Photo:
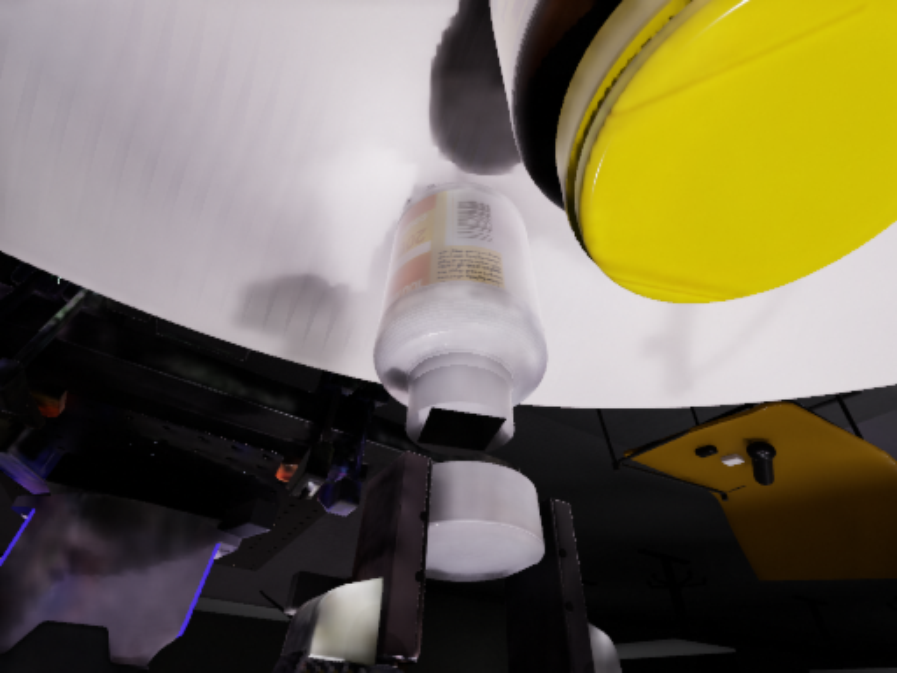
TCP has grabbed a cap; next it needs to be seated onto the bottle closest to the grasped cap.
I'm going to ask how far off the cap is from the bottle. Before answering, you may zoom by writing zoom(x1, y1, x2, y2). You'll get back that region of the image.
zoom(320, 340, 570, 590)
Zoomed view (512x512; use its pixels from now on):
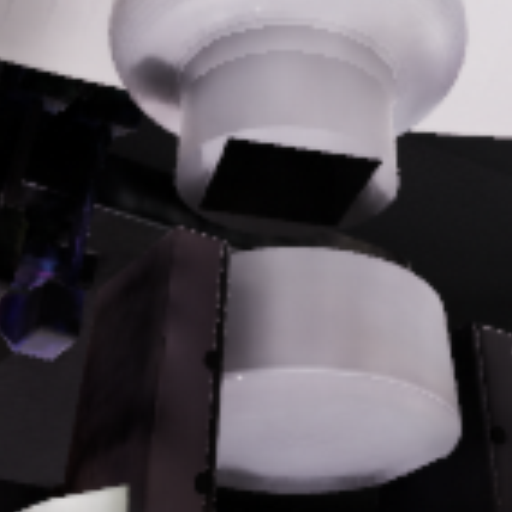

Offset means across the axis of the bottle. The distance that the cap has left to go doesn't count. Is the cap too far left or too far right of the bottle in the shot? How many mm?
Right, 1.1 mm

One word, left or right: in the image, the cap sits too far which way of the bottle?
right

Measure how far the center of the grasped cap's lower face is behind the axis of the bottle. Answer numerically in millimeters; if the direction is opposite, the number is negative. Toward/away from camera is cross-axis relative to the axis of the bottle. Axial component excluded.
7.0

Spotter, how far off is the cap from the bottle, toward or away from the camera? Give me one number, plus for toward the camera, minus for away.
-7.0 mm

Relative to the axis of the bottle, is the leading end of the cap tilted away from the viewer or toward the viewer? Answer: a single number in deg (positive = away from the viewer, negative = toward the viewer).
5

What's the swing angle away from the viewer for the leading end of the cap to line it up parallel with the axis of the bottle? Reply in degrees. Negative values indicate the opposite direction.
-5
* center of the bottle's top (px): (286, 186)
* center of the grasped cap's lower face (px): (293, 324)
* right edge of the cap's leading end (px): (443, 324)
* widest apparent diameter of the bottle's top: 222 px
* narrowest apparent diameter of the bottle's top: 108 px
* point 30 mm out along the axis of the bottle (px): (285, 419)
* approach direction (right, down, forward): [0.02, -0.75, 0.66]
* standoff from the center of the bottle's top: 16.5 mm
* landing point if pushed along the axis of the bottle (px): (293, 210)
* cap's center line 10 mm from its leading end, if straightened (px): (294, 405)
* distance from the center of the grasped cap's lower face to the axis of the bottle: 7.1 mm
